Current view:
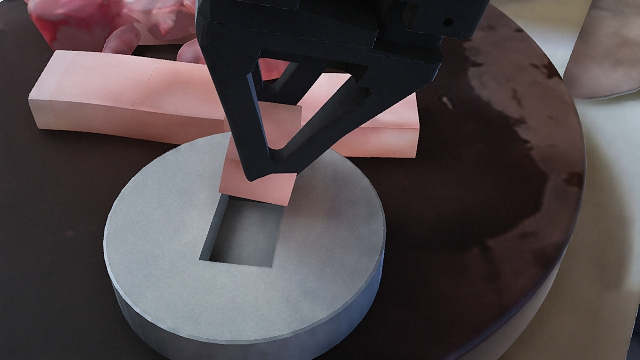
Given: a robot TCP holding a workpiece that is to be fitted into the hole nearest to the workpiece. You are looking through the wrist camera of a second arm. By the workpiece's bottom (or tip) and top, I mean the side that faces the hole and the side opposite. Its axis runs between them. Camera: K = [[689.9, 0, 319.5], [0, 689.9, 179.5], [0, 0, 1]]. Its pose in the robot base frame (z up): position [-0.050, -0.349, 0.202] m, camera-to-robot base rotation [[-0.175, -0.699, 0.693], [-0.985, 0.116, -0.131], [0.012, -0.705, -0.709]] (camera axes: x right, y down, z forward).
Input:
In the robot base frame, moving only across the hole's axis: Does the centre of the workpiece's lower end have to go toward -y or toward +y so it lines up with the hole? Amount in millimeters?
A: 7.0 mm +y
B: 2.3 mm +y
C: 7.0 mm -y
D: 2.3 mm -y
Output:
A
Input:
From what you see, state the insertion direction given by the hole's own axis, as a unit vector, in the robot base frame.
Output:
[0.00, 0.00, -1.00]
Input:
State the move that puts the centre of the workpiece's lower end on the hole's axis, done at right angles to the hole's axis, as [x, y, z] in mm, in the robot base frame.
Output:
[-19.9, 7.0, 0.0]
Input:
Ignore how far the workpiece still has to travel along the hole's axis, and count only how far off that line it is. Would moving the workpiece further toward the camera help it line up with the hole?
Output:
Yes
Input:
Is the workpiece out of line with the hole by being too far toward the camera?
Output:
No
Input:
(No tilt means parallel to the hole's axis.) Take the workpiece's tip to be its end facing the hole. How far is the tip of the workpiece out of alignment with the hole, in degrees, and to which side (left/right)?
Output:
13 degrees, left
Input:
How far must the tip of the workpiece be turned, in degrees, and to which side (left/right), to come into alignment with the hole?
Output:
13 degrees, right
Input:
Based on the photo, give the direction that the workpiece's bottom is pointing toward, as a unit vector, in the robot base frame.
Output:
[0.02, 0.22, -0.97]
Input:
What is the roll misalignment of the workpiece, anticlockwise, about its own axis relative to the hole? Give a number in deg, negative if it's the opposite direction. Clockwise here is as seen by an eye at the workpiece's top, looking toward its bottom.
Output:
4
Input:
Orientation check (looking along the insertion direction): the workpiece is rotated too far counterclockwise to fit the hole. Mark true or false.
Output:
True
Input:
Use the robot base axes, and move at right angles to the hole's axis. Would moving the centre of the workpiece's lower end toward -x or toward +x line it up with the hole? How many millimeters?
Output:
-x, 19.9 mm
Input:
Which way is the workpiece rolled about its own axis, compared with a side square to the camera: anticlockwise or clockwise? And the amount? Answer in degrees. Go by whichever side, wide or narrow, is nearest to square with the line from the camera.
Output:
anticlockwise, 3 degrees
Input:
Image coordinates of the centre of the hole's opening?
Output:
[246, 221]
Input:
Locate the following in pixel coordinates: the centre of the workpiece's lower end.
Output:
[258, 166]
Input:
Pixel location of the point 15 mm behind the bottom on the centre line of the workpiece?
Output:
[265, 136]
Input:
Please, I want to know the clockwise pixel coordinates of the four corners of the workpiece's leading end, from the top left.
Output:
[232, 127], [293, 140], [286, 208], [217, 195]
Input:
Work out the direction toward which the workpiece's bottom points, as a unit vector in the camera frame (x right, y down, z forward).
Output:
[-0.24, 0.70, 0.68]
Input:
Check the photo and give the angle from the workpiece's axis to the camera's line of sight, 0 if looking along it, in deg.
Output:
47 degrees
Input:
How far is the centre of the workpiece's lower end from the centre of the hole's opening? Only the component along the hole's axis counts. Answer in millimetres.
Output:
7.6 mm
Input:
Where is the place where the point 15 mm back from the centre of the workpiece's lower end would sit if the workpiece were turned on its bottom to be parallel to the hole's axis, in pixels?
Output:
[256, 136]
